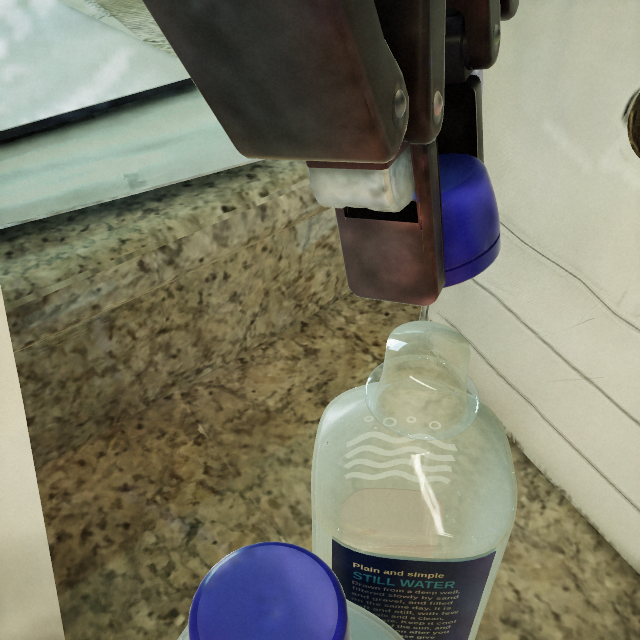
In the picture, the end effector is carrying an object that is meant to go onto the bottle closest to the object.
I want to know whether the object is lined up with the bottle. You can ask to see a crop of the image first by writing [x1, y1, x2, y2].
[280, 160, 560, 440]
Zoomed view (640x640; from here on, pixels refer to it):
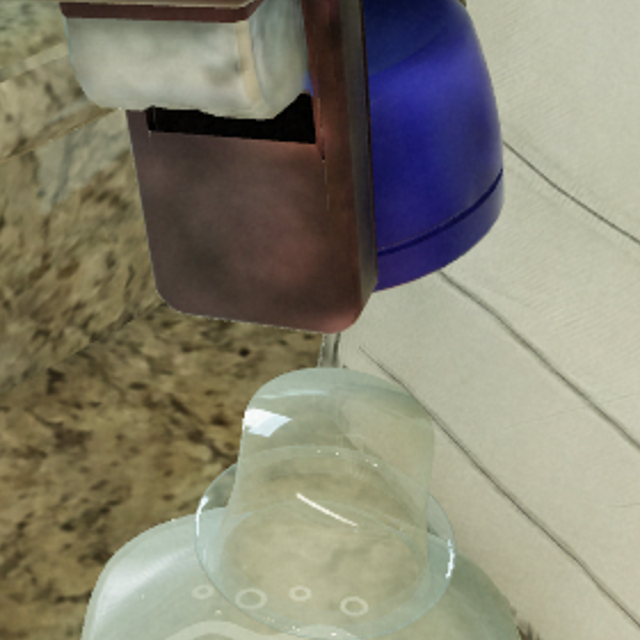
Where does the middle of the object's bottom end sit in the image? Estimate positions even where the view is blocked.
[370, 227]
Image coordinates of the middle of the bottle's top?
[338, 429]
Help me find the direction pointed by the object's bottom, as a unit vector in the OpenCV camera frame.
[0.32, 0.81, 0.49]
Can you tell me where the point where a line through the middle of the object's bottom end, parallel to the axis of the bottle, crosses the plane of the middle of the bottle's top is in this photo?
[341, 432]
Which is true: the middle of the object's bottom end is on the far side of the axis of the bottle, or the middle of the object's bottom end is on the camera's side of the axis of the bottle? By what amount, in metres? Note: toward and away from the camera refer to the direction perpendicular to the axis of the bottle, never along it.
0.000 m
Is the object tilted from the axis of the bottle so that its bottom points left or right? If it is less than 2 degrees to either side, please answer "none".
Right
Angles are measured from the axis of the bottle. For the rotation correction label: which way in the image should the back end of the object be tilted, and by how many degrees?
Right, 20°
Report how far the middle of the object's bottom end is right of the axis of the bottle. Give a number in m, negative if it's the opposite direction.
0.000
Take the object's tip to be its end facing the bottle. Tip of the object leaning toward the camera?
Yes
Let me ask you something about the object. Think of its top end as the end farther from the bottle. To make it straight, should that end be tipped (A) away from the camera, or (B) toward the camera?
B
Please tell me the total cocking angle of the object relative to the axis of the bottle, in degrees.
20
